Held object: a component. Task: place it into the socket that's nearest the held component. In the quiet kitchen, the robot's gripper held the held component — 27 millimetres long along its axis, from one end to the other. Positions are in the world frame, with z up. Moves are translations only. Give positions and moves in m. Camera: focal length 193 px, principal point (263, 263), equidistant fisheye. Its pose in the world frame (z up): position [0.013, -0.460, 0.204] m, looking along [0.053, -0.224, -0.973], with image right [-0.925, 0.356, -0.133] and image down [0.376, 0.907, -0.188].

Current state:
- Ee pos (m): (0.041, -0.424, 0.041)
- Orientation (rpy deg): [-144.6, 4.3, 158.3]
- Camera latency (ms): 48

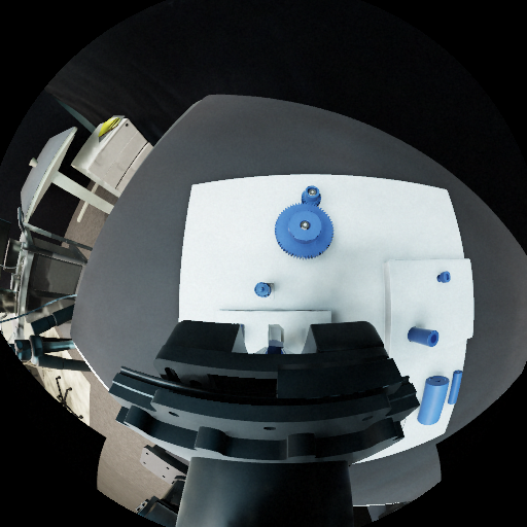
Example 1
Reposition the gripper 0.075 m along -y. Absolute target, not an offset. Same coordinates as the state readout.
(0.041, -0.499, 0.041)
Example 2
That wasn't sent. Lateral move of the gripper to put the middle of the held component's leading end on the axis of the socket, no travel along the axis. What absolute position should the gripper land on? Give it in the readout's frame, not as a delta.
(0.037, -0.433, 0.041)
